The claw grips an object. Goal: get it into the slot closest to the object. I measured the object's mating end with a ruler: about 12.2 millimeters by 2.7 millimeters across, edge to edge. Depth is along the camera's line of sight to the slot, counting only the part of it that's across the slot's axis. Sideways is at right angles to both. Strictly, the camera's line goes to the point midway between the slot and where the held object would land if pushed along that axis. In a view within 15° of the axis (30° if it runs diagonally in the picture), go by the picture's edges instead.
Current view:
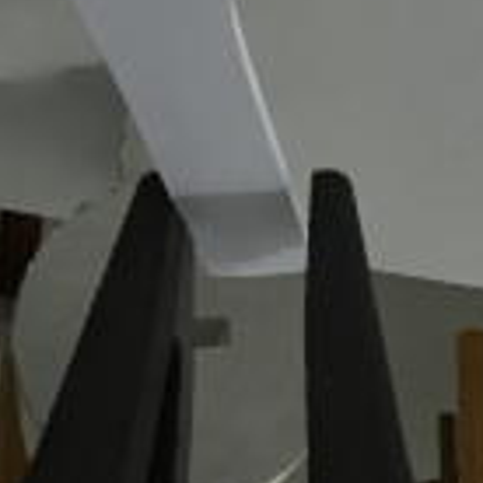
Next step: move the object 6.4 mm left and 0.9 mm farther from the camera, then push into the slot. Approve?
Not yet. Swing the object's back end 9° right and 9° farther from the camera, pivoting on its leading end. Then make that move, and push it straight in.
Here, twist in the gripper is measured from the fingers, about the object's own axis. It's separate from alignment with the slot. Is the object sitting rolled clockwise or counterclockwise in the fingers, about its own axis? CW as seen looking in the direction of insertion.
counterclockwise
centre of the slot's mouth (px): (182, 334)
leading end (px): (261, 268)
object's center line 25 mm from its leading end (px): (246, 212)
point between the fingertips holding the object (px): (249, 189)
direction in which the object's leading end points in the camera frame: [0.13, 0.23, 0.96]
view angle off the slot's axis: 16°
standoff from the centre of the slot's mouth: 41.4 mm
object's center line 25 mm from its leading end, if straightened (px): (297, 190)
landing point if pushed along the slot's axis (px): (220, 355)
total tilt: 13°
